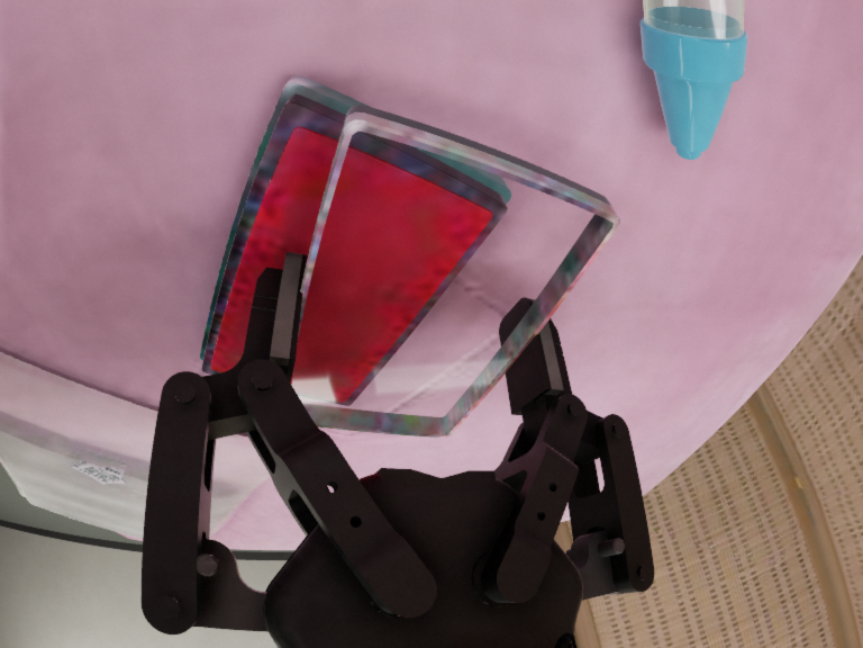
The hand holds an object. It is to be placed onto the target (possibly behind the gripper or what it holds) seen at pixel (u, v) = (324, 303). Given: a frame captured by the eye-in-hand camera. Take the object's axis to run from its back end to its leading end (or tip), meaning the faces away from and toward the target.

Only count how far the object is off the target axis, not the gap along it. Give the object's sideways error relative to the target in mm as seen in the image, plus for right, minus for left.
+30.5 mm

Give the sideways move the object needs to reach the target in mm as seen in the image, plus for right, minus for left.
-30.5 mm

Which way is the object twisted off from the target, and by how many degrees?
Counterclockwise, 10°

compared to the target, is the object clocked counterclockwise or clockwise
counterclockwise

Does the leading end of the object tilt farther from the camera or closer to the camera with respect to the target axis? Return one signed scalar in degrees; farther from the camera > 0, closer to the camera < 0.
0

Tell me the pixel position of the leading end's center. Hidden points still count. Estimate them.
(415, 317)

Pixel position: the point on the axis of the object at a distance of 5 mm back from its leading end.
(417, 329)

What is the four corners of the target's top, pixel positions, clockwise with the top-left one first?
(284, 100), (517, 205), (352, 409), (199, 373)

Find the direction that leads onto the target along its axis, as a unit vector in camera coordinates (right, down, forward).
[-0.12, -0.75, 0.65]

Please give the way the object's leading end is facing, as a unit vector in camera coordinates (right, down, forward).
[-0.11, -0.75, 0.65]

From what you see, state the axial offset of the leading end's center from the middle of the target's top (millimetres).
8.8 mm

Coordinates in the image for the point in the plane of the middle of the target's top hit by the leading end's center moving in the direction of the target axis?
(413, 298)

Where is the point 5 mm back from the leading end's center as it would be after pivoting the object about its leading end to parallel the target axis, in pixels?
(417, 329)
